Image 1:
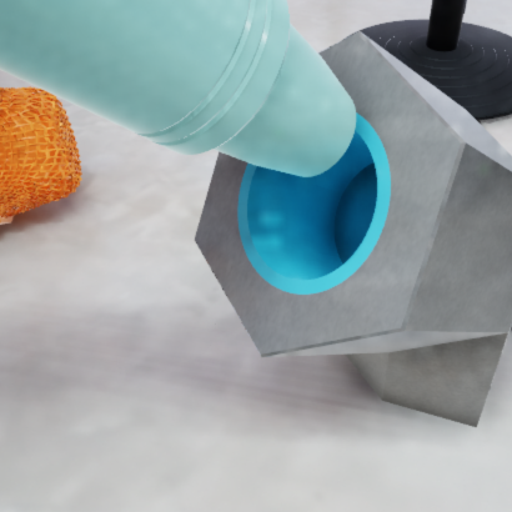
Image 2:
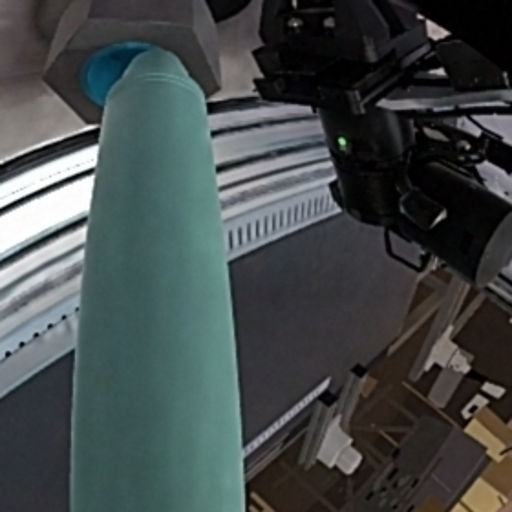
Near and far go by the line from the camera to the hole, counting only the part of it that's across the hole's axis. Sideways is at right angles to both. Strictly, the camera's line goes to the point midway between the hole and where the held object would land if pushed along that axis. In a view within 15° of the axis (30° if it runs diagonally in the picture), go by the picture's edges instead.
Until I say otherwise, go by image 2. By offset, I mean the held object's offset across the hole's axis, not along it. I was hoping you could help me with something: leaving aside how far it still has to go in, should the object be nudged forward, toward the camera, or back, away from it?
back
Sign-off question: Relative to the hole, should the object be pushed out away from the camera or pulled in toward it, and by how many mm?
Out away from the camera, 9.1 mm
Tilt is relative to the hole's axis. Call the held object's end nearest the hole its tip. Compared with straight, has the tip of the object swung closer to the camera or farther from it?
farther
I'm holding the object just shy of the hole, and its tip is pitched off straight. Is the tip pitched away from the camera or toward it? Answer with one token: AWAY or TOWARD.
AWAY
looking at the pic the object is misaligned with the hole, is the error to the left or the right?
to the right
